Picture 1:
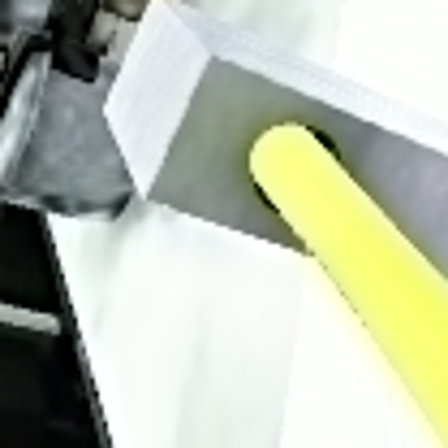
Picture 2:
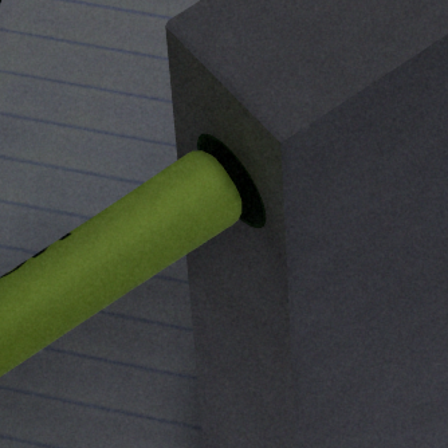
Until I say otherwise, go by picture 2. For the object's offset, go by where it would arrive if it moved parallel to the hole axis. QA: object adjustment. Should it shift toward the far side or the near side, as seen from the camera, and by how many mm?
Far side, 6 mm
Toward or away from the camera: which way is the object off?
Toward the camera
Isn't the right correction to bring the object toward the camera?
No
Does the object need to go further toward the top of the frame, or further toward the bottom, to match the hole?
Further toward the bottom
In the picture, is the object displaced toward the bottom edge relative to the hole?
No
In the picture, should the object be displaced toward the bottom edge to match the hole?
Yes
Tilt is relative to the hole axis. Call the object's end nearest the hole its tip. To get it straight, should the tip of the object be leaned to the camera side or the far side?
Lean it 8° to the far side.
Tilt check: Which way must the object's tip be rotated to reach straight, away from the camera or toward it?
The tip must be rotated 8° away from the camera.
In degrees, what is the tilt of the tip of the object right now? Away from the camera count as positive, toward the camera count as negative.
-8°
